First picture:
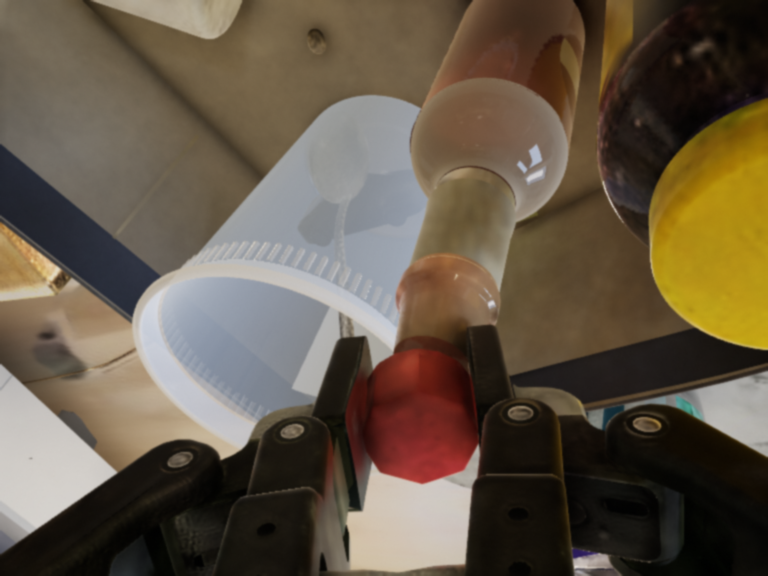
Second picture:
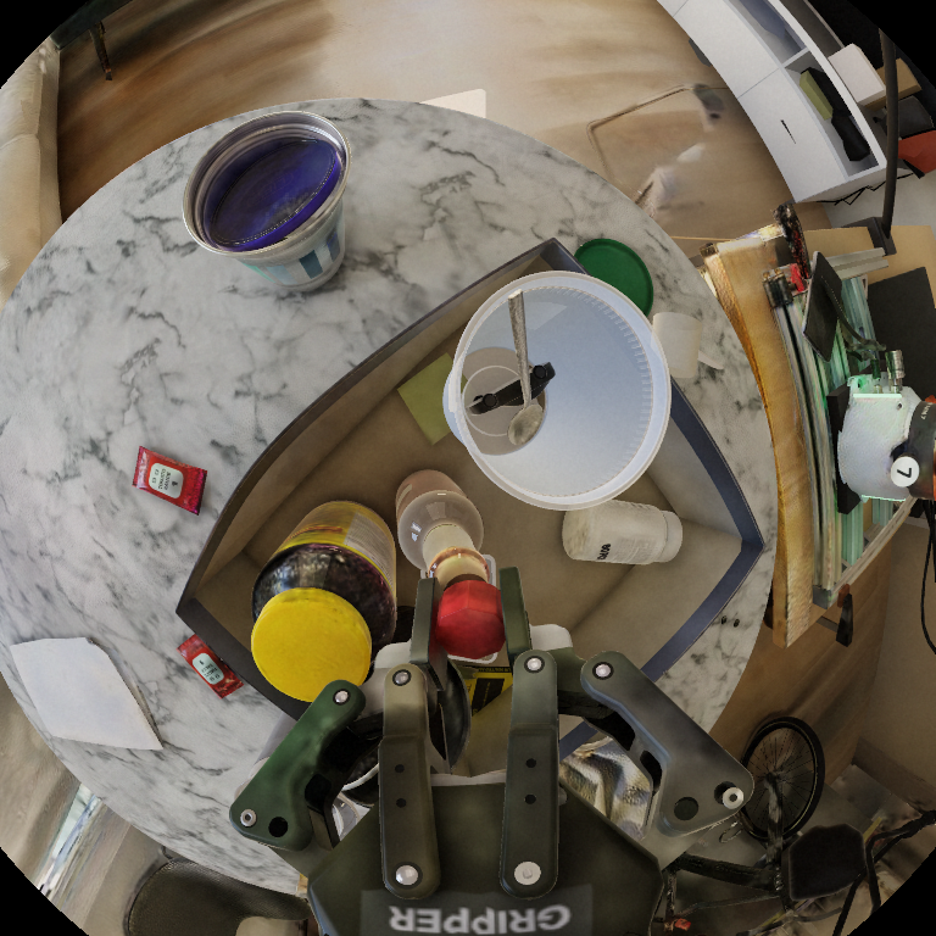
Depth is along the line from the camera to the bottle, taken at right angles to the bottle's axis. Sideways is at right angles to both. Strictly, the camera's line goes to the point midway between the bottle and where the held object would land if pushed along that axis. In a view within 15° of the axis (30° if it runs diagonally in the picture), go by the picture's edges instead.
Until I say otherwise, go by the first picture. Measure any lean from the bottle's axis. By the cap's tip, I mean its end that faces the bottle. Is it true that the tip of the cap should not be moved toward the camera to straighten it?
No

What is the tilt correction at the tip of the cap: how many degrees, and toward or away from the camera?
16° toward the camera

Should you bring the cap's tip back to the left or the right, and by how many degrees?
The right, 10°

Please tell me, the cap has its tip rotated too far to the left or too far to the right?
Too far to the left.
